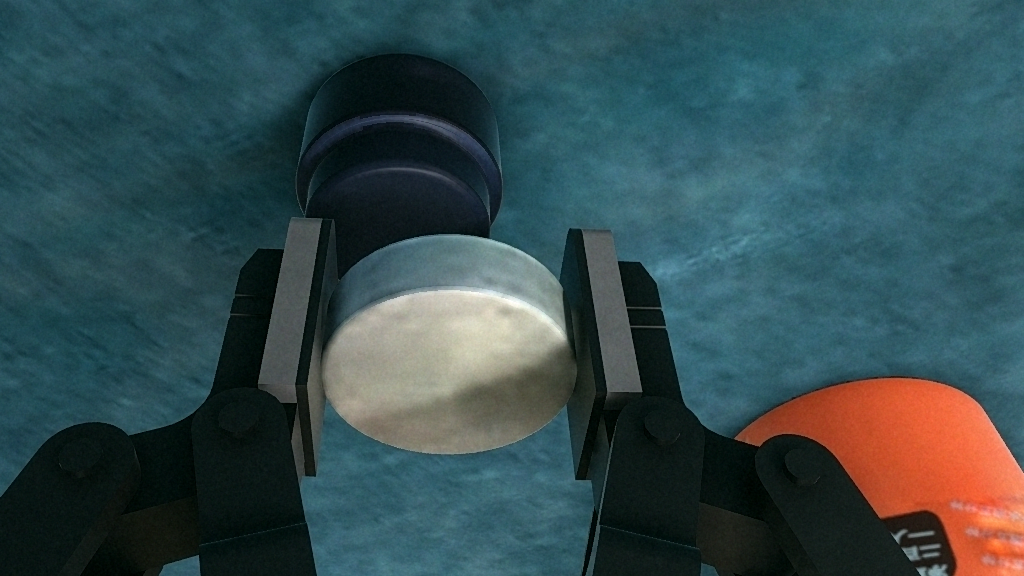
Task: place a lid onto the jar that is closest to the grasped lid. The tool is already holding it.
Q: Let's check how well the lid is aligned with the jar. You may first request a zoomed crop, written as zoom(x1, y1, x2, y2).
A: zoom(220, 0, 690, 470)
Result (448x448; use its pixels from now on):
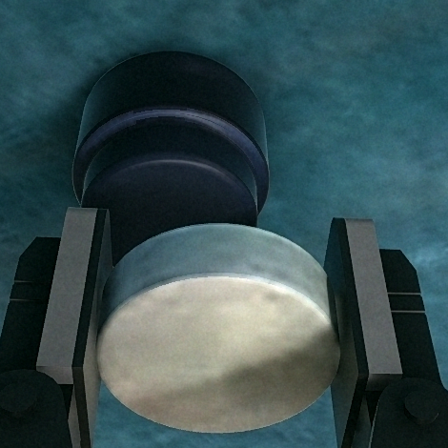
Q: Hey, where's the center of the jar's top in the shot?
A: [169, 226]
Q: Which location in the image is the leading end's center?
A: [219, 307]
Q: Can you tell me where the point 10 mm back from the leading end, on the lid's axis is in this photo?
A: [218, 351]
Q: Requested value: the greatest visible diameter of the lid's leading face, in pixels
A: 233
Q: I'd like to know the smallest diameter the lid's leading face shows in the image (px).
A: 159
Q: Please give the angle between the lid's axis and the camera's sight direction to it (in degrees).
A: 46.9
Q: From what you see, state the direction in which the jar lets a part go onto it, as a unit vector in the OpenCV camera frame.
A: [-0.04, -0.71, 0.70]
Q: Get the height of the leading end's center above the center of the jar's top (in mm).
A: 25
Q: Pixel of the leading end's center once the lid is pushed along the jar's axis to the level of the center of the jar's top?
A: [219, 211]
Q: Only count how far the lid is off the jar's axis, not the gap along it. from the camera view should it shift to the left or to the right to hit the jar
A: to the left
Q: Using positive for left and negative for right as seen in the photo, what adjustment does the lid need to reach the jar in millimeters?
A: +9 mm
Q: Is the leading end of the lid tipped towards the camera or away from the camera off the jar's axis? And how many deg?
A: 0.7° away
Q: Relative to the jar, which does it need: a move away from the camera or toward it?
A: away
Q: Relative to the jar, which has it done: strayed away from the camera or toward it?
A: toward
